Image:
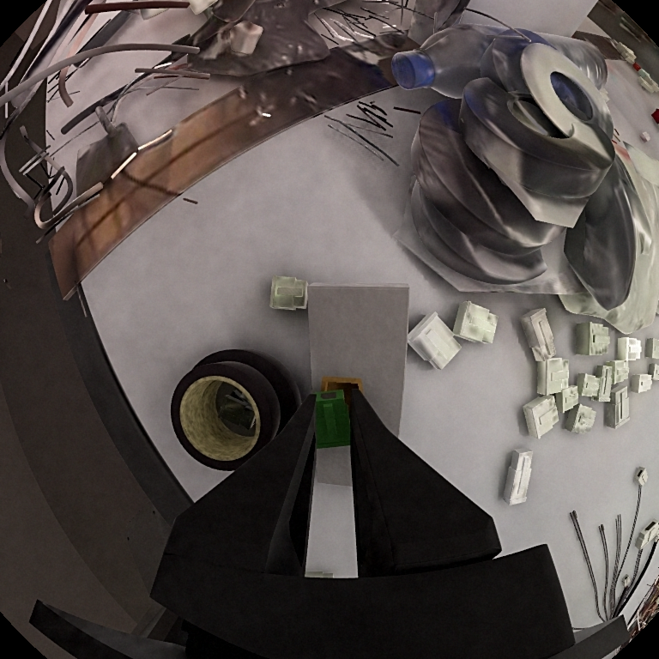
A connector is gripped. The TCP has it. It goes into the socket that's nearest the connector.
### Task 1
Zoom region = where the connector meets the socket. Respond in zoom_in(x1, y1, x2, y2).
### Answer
zoom_in(290, 360, 400, 470)
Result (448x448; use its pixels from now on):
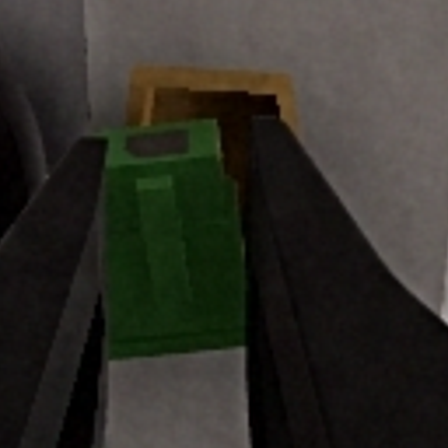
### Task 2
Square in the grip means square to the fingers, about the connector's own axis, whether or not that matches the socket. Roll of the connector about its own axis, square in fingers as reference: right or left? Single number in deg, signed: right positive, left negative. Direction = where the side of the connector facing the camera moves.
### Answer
-7.8
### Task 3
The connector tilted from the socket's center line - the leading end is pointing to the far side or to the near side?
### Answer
far side
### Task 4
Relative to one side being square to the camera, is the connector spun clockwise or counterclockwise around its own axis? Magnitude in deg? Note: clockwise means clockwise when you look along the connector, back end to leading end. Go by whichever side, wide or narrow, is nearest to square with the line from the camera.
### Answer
counterclockwise, 9.2°
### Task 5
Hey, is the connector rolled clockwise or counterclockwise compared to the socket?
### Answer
counterclockwise
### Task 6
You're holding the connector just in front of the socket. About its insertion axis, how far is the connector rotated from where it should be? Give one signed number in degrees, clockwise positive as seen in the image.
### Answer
-6.6°
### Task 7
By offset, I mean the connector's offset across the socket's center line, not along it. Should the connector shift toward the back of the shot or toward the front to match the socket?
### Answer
Toward the front
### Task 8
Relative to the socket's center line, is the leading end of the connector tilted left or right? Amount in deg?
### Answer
left, 9.4°
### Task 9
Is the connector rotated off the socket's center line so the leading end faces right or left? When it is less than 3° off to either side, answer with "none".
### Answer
left
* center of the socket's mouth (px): [211, 188]
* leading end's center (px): [168, 214]
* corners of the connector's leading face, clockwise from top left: [81, 129], [226, 113], [250, 292], [115, 306]
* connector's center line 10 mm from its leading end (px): [166, 270]
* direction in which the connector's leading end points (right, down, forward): [0.02, -0.26, 0.96]
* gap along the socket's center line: 2 mm
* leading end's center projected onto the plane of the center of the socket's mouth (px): [172, 202]
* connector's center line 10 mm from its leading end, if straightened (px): [147, 271]
